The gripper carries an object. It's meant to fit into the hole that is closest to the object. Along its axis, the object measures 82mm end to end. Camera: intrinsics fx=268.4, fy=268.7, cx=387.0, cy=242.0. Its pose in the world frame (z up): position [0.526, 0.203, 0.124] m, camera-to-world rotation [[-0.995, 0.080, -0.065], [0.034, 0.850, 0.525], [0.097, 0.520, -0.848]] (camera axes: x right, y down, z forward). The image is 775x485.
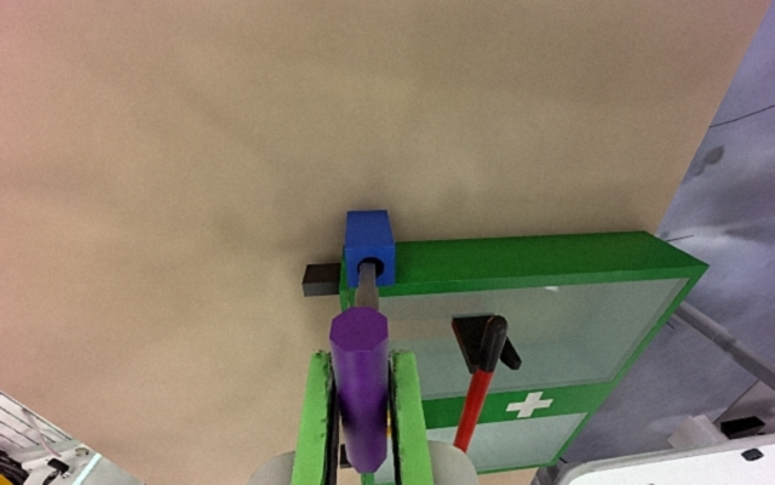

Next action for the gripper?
Tilt the object's back end 2.9° right, pivoting on its leading end. Shift the object 0.30 cm to the far side. Then slide it straight in.
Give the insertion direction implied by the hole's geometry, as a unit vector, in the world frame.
[0.00, 0.00, -1.00]
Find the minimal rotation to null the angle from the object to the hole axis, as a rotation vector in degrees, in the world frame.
[-1, -3, 0]
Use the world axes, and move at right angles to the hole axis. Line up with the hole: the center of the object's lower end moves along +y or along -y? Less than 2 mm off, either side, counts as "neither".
+y
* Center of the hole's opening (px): (370, 268)
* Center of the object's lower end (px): (367, 266)
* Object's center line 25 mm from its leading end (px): (367, 297)
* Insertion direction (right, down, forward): [-0.10, -0.52, 0.85]
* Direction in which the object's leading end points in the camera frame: [-0.05, -0.51, 0.86]
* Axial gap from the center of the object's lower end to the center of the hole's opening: 0.24 cm
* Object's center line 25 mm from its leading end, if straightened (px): (369, 297)
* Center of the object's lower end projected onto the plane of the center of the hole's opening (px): (367, 264)
